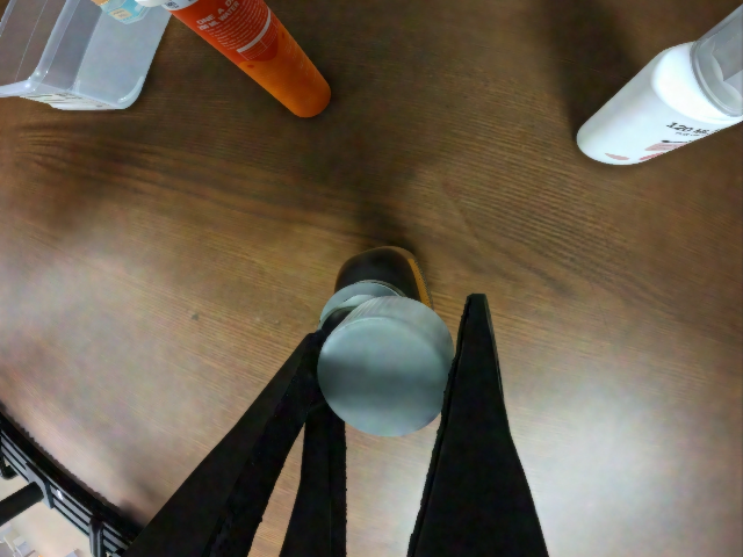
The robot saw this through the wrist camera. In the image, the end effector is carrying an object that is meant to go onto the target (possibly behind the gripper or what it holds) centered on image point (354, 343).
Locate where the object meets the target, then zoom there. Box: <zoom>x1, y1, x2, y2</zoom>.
<zoom>250, 230, 530, 510</zoom>
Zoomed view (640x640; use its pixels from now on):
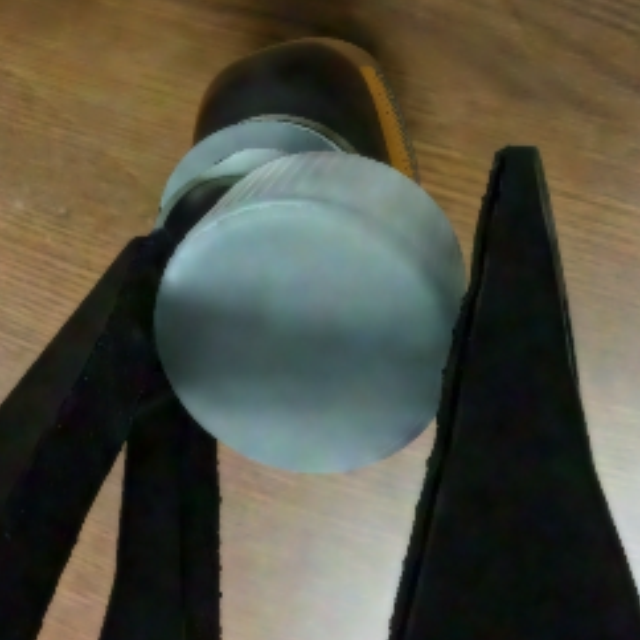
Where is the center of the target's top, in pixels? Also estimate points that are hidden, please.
[239, 260]
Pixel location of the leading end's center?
[330, 283]
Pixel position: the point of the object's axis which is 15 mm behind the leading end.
[301, 343]
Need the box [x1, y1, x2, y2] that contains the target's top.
[148, 167, 333, 349]
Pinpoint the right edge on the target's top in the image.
[334, 265]
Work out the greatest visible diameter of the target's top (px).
190 px
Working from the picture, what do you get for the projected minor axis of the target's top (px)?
176 px
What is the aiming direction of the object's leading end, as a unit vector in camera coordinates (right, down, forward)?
[0.24, -0.19, 0.95]
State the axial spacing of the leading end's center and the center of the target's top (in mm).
4 mm
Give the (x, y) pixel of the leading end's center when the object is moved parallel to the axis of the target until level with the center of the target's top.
[334, 272]
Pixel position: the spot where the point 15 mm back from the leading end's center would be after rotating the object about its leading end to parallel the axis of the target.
[310, 326]
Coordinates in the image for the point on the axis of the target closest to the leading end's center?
[230, 270]
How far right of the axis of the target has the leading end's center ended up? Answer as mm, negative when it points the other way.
+11
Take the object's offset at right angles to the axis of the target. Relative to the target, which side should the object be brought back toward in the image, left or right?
Left
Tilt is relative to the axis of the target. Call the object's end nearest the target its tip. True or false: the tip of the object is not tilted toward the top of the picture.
False
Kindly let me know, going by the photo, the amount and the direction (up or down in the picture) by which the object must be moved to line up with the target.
Up, 1 mm
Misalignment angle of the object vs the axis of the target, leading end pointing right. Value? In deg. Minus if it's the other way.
+3
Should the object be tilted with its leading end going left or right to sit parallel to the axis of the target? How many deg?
Left, 3°
